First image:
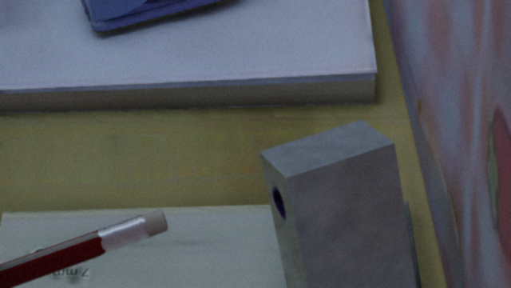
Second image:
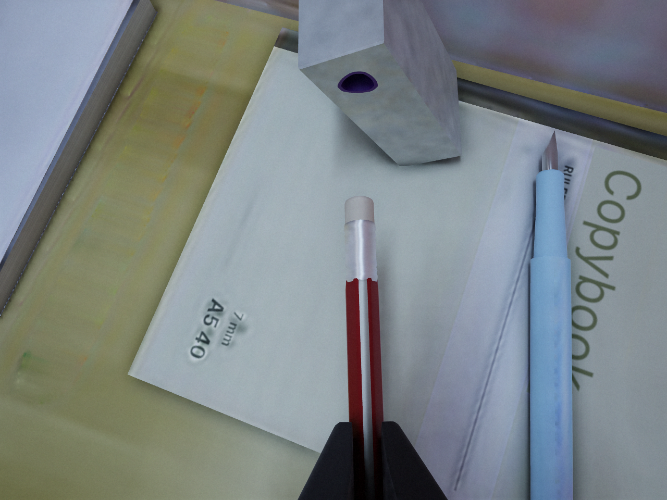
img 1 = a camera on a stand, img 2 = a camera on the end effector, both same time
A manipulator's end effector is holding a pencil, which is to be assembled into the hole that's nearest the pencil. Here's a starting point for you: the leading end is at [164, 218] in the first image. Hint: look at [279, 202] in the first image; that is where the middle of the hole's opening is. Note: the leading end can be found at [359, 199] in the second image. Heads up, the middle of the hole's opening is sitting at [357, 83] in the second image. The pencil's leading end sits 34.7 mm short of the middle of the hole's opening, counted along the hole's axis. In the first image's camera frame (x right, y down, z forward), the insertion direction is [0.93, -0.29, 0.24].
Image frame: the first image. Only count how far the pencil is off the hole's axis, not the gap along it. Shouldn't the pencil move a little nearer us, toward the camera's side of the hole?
No
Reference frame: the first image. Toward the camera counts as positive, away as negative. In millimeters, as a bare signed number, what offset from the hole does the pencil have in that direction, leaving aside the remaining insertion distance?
7
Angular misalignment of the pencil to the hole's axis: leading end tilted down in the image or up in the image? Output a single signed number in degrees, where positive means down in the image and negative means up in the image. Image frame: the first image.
-2
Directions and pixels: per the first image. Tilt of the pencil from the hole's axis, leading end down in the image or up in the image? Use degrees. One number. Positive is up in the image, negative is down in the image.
2
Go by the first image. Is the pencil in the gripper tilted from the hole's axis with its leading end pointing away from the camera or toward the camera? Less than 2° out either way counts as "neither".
neither
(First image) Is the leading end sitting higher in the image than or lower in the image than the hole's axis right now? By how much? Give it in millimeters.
6 mm higher
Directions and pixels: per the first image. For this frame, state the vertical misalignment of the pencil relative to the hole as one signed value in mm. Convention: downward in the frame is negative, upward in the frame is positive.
+6 mm
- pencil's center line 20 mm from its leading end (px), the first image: [97, 242]
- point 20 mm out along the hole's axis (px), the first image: [215, 223]
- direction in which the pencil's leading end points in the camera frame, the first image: [0.92, -0.32, 0.23]
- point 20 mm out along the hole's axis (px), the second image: [359, 154]
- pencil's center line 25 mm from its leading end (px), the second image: [362, 308]
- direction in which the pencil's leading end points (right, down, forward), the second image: [-0.02, -0.98, 0.20]
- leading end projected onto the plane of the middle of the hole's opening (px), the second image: [356, 63]
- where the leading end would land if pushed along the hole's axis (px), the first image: [278, 181]
